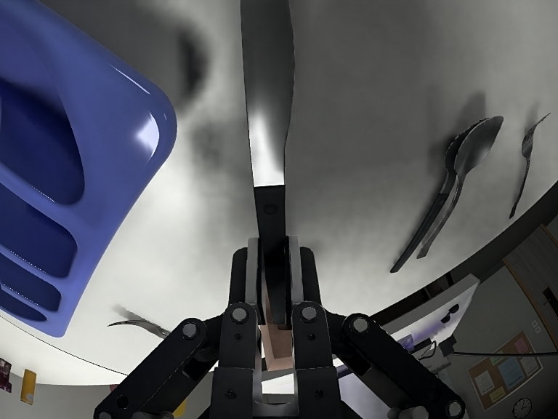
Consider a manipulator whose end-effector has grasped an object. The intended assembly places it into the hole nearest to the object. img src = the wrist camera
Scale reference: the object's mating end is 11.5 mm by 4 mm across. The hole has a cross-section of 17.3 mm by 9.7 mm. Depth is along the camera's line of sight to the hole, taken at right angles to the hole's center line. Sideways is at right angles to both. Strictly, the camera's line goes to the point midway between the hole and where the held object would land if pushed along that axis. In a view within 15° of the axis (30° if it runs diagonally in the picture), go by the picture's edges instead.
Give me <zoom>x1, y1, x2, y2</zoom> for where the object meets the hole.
<zoom>220, 270, 320, 370</zoom>
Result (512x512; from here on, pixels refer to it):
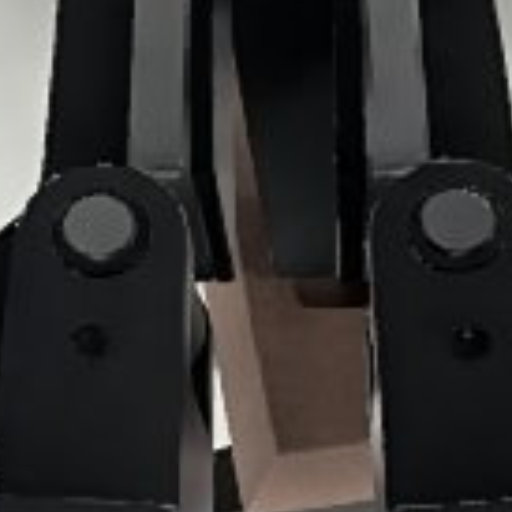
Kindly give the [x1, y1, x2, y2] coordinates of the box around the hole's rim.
[288, 243, 412, 309]
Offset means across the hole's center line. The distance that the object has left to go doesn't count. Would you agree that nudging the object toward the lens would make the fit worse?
Yes
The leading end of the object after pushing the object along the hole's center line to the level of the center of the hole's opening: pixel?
(305, 280)
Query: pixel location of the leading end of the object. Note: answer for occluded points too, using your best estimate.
(308, 271)
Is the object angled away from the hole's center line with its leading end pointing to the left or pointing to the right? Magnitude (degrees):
11.4° right
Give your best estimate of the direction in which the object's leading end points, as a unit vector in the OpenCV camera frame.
[0.04, 0.82, 0.58]
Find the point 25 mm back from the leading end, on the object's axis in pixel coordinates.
(301, 179)
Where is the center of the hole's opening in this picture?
(351, 278)
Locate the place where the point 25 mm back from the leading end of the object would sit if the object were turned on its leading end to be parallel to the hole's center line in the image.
(339, 191)
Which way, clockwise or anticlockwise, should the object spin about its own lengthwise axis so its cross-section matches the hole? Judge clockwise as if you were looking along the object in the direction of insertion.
Anticlockwise
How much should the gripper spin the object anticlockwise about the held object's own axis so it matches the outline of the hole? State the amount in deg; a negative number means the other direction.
7.1
